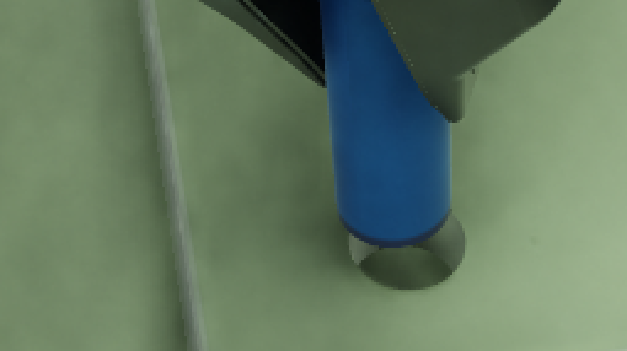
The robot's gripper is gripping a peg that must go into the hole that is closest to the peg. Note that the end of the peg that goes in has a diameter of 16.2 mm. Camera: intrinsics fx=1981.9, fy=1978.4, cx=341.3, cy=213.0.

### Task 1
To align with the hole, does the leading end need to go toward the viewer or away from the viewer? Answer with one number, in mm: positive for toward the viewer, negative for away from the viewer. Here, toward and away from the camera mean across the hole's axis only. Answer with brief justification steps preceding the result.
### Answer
Leading end at (394, 204), hole at (407, 240)
Gap along the axis ≈ 11.5 mm
Pushed straight in, it lands at (391, 250)
Its miss has a component of 11.3 px toward the viewer
Scale that way ≈ 5.68 px/mm
Offset = 11.3 / 5.68 = 2.0 mm
Final answer: -2.0
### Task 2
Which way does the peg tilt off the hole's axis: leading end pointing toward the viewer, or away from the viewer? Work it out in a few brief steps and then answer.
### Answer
If it were straight, the peg would be seen about 36° from end-on
It's seen about 38° from end-on
Its rear end leans 38 - 36 = 2° away from the viewer, so its leading end points toward the viewer
Final answer: Toward
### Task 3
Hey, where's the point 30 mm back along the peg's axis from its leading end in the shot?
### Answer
(385, 59)
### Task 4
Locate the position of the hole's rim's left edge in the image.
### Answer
(348, 237)
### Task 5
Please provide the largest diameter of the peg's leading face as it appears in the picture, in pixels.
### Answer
116 px
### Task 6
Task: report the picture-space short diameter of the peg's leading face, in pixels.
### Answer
90 px
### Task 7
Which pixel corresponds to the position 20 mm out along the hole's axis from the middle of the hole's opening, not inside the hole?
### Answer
(412, 157)
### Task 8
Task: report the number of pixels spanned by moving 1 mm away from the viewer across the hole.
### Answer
5.7
